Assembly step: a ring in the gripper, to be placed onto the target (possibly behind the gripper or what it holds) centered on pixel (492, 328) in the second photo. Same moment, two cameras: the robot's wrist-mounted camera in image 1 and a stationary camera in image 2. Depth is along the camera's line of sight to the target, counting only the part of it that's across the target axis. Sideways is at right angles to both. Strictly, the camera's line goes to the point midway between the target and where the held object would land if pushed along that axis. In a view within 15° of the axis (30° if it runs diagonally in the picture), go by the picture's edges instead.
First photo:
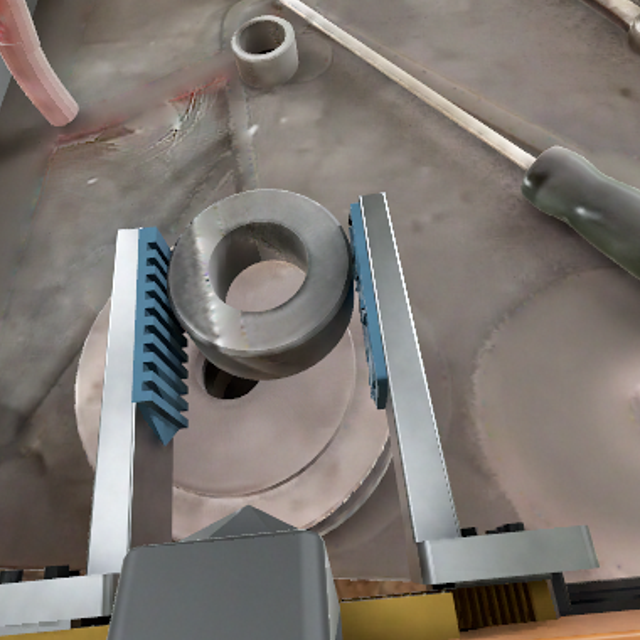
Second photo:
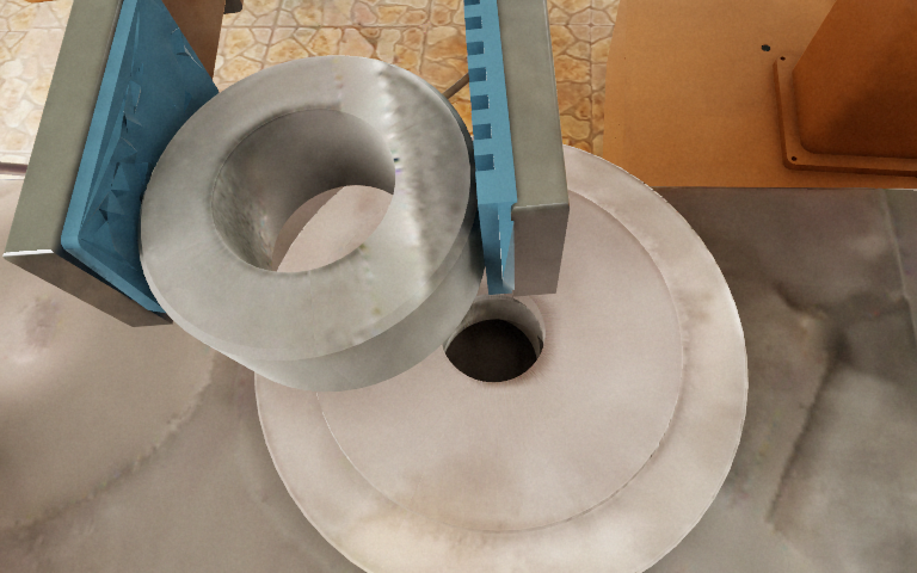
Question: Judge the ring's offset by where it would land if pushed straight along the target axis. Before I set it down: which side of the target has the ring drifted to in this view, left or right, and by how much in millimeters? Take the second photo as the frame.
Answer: Left, 20.2 millimeters
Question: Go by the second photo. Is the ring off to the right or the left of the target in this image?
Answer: The left
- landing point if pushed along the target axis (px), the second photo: (396, 337)
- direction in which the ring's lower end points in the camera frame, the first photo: [0.11, 0.43, 0.90]
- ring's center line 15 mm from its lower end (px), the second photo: (312, 198)
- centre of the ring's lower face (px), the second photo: (345, 251)
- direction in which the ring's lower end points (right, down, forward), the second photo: [0.10, 0.39, 0.92]
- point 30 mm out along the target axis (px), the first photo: (202, 330)
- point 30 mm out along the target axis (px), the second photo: (487, 271)
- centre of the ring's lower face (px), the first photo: (269, 299)
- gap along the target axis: 42.0 mm
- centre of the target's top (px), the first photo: (229, 365)
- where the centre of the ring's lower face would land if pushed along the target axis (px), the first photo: (293, 356)
